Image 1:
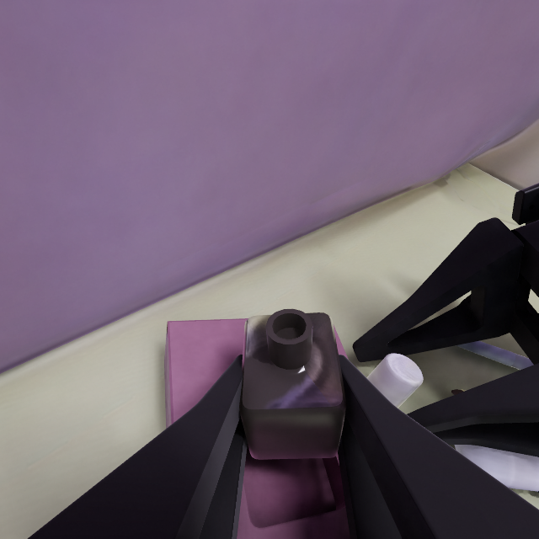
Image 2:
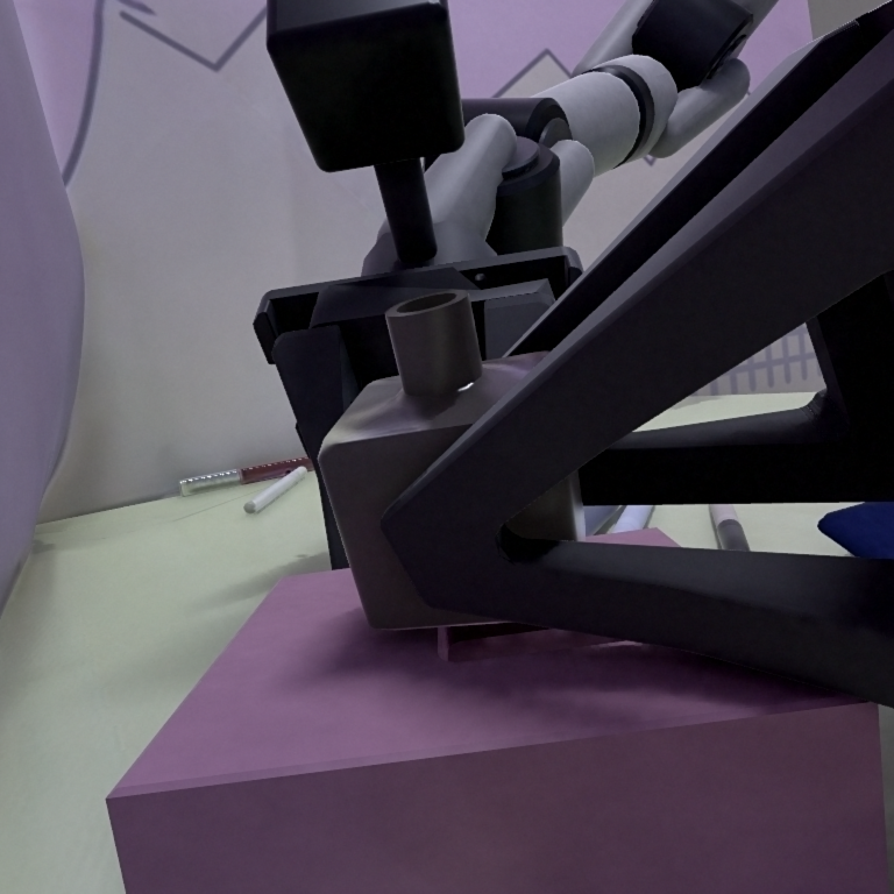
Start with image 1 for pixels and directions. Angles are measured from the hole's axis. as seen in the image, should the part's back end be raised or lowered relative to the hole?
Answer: it should be lowered.
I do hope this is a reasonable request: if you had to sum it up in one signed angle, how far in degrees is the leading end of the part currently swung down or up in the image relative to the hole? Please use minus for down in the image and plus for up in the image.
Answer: -2°
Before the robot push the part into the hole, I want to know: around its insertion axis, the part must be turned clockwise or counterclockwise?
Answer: Counterclockwise
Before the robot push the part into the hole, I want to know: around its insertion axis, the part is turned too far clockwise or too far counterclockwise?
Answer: Too far clockwise
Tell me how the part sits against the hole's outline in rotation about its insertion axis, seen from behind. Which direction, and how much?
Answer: Clockwise, 14 degrees
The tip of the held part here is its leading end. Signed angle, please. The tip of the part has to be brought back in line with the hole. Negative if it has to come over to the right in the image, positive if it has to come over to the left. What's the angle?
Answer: 15°
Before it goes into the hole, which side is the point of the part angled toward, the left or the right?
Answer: It's angled toward the right.
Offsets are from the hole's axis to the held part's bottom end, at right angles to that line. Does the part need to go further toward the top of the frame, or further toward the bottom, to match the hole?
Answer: Further toward the bottom
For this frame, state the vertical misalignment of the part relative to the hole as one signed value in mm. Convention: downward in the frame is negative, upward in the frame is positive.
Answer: +10.8 mm
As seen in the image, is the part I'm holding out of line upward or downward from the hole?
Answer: upward
